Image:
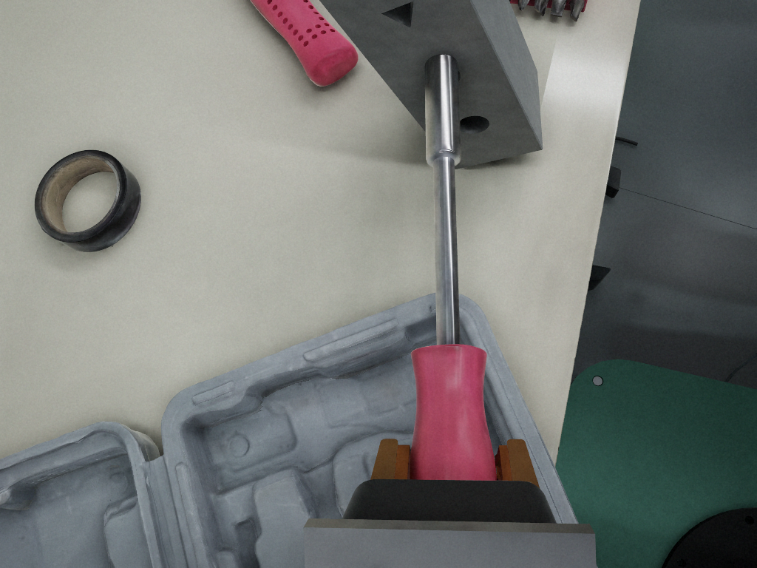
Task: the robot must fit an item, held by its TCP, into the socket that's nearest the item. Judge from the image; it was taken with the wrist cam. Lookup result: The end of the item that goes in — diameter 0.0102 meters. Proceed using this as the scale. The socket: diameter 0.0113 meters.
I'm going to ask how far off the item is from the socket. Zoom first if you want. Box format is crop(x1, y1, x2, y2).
crop(350, 0, 540, 190)
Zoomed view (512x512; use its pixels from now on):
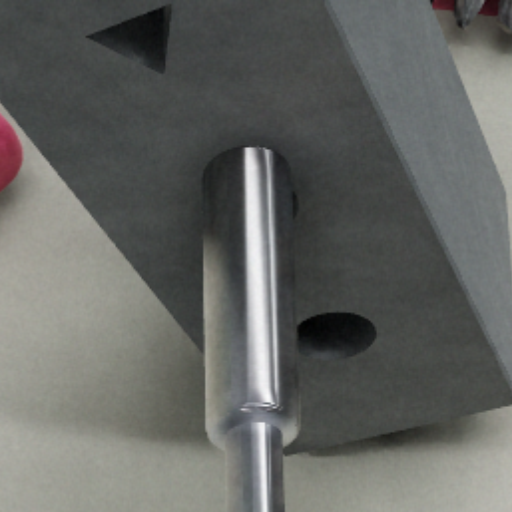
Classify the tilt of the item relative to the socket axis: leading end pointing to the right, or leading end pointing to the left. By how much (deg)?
Left, 1°
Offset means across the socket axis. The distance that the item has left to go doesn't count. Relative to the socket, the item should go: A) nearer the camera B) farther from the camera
B
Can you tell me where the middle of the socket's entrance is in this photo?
[250, 208]
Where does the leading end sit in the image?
[246, 174]
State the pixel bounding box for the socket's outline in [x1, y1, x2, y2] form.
[202, 176, 298, 238]
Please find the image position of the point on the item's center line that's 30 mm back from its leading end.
[253, 407]
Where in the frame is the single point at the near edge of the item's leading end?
[246, 143]
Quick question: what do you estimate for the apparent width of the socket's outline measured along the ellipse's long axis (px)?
96 px
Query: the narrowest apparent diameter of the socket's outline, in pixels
62 px
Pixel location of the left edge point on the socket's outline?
[201, 211]
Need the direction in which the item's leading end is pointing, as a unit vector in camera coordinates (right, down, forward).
[0.01, -0.95, 0.30]
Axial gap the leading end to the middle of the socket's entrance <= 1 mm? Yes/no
Yes
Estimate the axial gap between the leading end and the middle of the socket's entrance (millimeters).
0 mm
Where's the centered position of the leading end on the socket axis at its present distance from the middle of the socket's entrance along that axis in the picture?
[250, 210]
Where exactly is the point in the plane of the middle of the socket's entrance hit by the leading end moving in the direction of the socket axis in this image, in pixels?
[246, 172]
